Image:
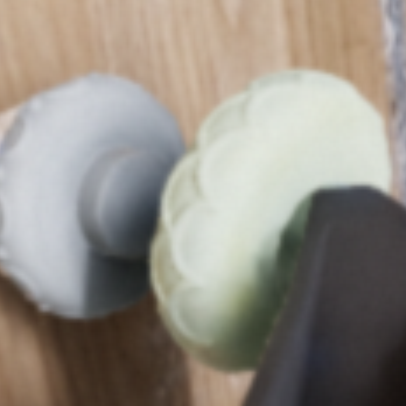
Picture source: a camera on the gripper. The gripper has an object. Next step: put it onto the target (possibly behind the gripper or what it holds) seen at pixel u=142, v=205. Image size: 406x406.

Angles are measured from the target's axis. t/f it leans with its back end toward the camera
false
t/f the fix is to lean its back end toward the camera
true
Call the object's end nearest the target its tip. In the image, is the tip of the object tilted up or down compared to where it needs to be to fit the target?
up
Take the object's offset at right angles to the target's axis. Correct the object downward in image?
Yes
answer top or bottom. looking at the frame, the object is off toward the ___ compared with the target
top
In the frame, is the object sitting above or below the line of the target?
Above
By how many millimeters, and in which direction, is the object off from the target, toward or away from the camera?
5.4 mm away from the camera
